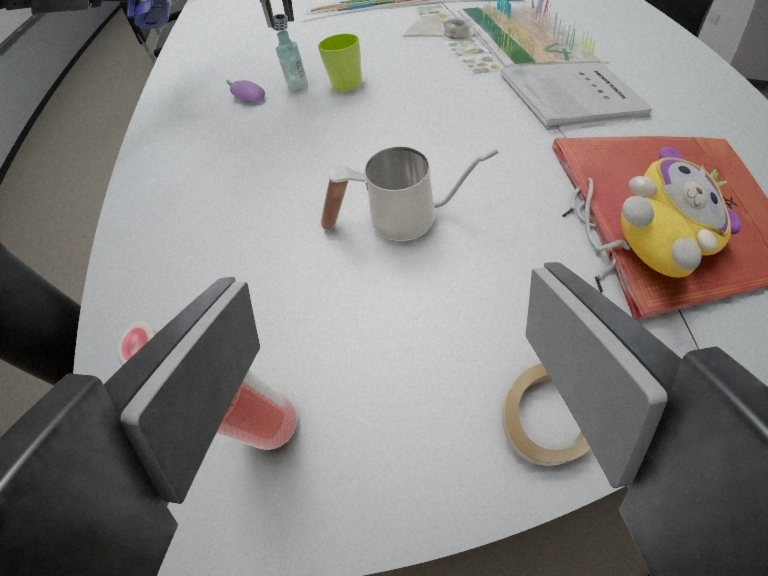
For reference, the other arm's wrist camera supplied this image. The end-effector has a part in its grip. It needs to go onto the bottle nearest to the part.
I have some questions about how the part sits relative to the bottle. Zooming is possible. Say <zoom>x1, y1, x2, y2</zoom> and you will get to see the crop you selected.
<zoom>230, 0, 330, 100</zoom>
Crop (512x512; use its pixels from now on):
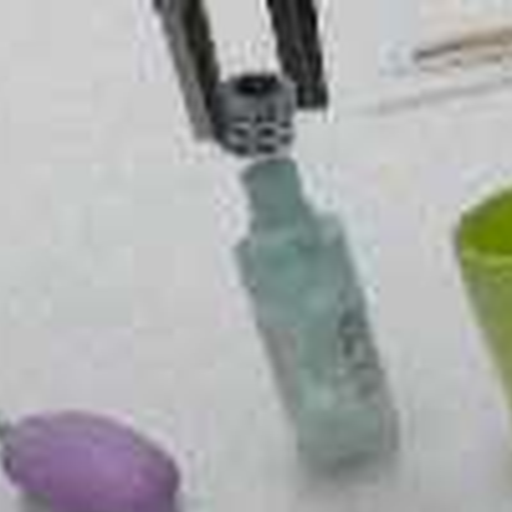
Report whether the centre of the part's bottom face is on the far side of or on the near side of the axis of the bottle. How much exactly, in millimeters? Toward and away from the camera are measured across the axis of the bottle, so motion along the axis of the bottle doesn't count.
Unclear from this view: somewhere between 5.0 mm to the near side and 17.0 mm to the far side. I'd look again from closer, or from another side.
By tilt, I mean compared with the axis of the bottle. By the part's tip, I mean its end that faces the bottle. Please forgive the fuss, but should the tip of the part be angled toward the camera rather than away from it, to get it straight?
Yes
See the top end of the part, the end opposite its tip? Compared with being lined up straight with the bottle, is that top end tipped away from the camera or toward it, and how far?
Toward the camera, 13 degrees.
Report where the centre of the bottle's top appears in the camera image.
(266, 167)
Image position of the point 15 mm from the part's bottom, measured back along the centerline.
(256, 104)
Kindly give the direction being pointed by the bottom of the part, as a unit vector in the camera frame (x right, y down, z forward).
[-0.19, 0.35, 0.92]
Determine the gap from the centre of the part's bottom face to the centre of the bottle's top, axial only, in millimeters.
12.0
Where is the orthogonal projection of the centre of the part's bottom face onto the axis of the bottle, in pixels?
(258, 138)
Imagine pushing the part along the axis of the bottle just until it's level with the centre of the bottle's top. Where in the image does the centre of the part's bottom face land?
(265, 168)
